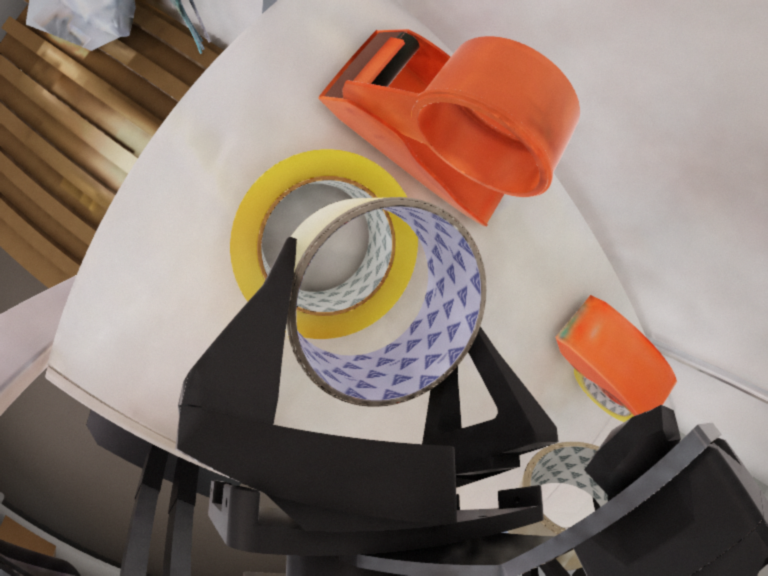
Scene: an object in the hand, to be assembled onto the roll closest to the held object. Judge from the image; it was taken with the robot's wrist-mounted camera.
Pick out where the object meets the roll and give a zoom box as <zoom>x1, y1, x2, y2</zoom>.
<zoom>110, 60, 530, 480</zoom>
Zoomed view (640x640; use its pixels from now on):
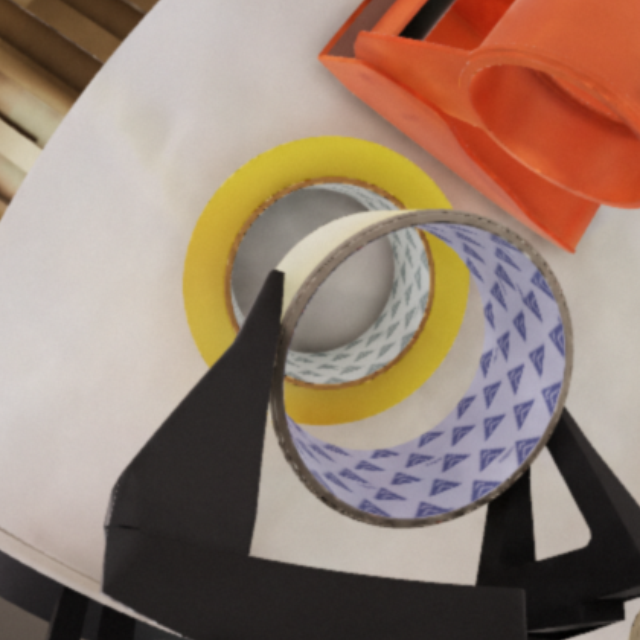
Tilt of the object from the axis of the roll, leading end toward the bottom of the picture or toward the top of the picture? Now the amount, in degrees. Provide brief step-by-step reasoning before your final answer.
Leading end at (381, 341)
30 mm back along its center line: (417, 365)
If it were straight, that would be at (412, 368)
The difference has a component of 1.9 px toward the top of the picture
At about 3.55 px/mm, that's 1.9 / 3.55 = 0.5 mm
Its rear end leans asin(0.5 / 30) = 1° that way, so its leading end points toward the bottom of the picture
So: Down, 1 degree
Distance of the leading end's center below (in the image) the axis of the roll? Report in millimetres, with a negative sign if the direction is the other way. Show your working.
Leading end at (381, 341), roll at (333, 286)
Gap along the axis ≈ 32.5 mm
Pushed straight on, it lands at (357, 320)
Its miss has a component of 35.3 px toward the bottom of the picture
Scale that way ≈ 2.62 px/mm
Offset = 35.3 / 2.62 = 13.5 mm
So: 13.5
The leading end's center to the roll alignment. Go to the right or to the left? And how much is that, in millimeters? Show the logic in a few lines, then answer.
Leading end at (381, 341), roll at (333, 286)
Gap along the axis ≈ 32.5 mm
Pushed straight on, it lands at (357, 320)
Its miss has a component of 22.2 px to the right
Scale that way ≈ 2.61 px/mm
Offset = 22.2 / 2.61 = 8.5 mm
So: Left, 8.5 mm
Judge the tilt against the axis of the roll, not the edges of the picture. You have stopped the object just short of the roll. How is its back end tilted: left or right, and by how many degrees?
Right, 2°
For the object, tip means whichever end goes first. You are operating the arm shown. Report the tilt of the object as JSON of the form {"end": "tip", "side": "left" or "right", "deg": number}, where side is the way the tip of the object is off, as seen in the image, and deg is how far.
{"end": "tip", "side": "left", "deg": 2}
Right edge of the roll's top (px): (470, 278)
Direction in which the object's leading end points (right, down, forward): [-0.38, -0.23, 0.89]
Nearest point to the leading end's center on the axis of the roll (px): (354, 301)
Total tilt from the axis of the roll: 3 degrees
